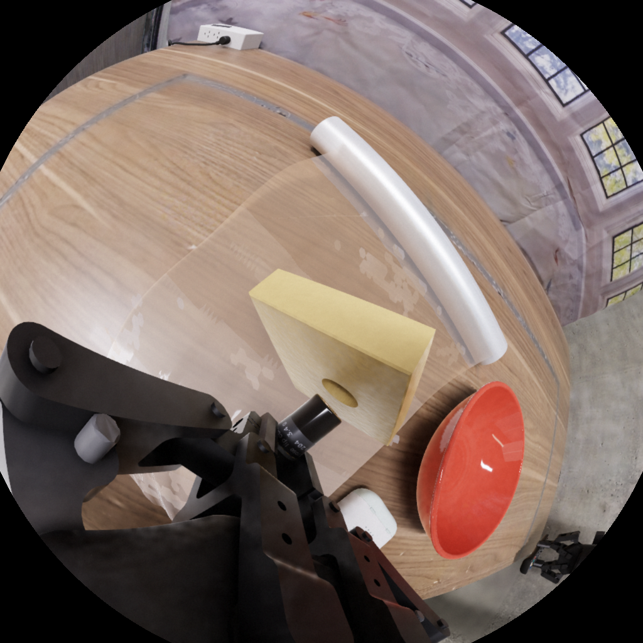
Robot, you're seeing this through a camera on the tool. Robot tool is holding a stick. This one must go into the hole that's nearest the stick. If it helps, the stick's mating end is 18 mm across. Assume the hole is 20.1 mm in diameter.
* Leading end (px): (330, 407)
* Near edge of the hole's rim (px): (343, 387)
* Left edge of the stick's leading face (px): (317, 392)
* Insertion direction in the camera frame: [0.61, -0.64, 0.46]
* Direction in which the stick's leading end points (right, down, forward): [0.76, -0.63, 0.17]
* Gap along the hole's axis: 6 mm
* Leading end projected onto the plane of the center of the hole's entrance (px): (338, 396)
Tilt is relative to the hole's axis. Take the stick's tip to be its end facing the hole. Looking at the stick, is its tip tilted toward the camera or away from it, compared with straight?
toward
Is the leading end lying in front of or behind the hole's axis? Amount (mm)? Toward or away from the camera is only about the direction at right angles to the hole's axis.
5 mm behind
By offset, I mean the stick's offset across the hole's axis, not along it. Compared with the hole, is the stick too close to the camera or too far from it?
Too far
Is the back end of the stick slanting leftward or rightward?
It slants leftward.
